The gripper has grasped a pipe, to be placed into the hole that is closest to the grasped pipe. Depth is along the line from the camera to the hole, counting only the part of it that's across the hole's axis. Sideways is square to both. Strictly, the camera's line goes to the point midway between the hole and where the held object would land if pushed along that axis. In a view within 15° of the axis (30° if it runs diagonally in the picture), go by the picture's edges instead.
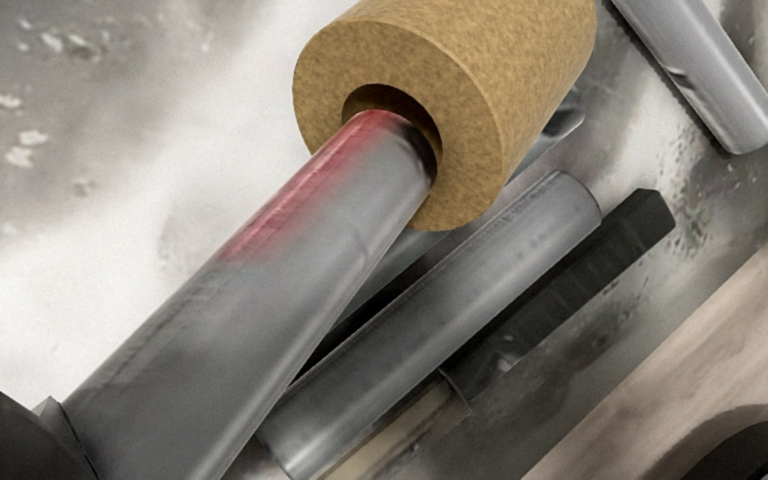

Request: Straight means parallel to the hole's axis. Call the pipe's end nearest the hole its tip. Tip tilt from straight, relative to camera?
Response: 4° away from the camera.
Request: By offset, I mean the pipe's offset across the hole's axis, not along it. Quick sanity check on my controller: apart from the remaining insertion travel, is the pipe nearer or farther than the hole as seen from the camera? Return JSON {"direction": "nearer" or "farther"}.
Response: {"direction": "farther"}
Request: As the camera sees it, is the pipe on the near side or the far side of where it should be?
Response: the far side
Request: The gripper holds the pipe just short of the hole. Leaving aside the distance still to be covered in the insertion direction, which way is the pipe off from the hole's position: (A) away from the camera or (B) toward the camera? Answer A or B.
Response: A
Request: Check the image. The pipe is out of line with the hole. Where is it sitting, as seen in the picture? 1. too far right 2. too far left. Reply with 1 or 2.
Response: 1
